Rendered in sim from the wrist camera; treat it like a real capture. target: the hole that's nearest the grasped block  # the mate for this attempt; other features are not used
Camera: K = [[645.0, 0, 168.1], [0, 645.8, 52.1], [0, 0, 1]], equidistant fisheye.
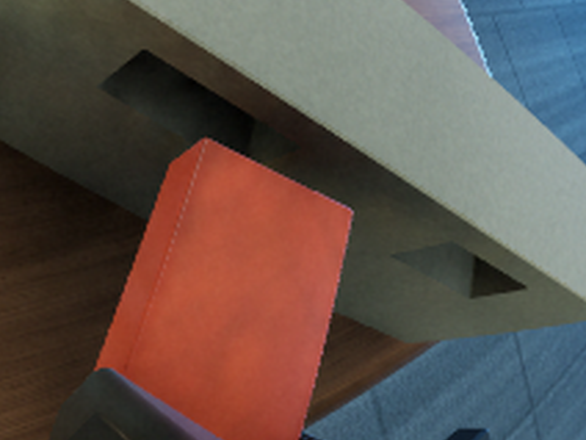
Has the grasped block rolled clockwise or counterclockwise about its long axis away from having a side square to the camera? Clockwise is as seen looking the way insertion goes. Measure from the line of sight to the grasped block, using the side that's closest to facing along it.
Clockwise
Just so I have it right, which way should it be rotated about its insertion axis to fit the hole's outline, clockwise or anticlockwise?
Clockwise
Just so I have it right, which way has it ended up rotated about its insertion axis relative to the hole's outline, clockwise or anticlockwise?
Anticlockwise
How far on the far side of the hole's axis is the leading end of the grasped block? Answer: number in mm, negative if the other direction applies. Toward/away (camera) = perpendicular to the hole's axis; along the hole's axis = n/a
-1
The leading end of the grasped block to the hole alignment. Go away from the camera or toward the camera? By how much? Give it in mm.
Away, 1 mm
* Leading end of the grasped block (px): [261, 186]
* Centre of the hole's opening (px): [198, 117]
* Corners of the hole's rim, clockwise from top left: [96, 86], [144, 48], [303, 147], [241, 172]
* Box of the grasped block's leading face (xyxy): [169, 134, 354, 228]
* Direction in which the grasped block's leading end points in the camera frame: [0.31, -0.77, 0.56]
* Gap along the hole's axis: 10 mm
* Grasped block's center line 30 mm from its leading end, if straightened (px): [210, 365]
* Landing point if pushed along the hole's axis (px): [275, 136]
